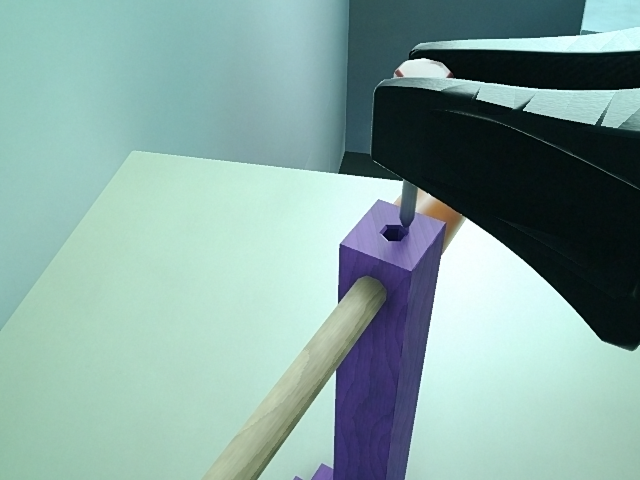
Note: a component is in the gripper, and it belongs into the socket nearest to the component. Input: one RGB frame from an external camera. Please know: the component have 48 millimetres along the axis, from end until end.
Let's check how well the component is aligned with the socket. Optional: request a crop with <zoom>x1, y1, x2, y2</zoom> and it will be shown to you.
<zoom>350, 180, 450, 280</zoom>
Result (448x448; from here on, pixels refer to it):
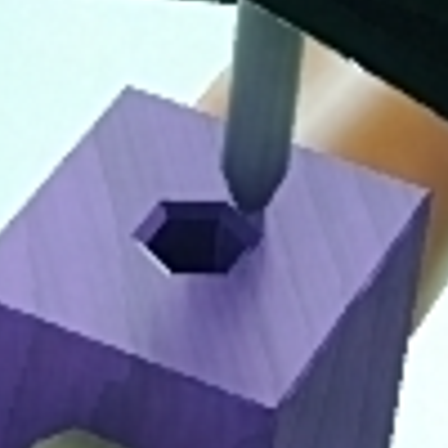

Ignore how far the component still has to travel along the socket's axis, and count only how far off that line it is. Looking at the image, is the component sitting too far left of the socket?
No
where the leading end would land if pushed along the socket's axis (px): (249, 210)
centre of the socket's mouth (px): (196, 237)
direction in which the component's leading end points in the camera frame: [-0.01, 0.75, 0.66]

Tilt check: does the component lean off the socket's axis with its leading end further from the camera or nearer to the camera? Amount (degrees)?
further, 0.5°

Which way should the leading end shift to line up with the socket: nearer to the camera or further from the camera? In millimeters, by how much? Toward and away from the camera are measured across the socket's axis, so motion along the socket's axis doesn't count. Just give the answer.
nearer, 3.1 mm

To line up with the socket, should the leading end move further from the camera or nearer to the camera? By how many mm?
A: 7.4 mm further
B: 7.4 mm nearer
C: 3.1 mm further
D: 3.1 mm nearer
D
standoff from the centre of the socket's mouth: 0.5 mm
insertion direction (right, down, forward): [0.00, 0.75, 0.66]
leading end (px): (250, 205)
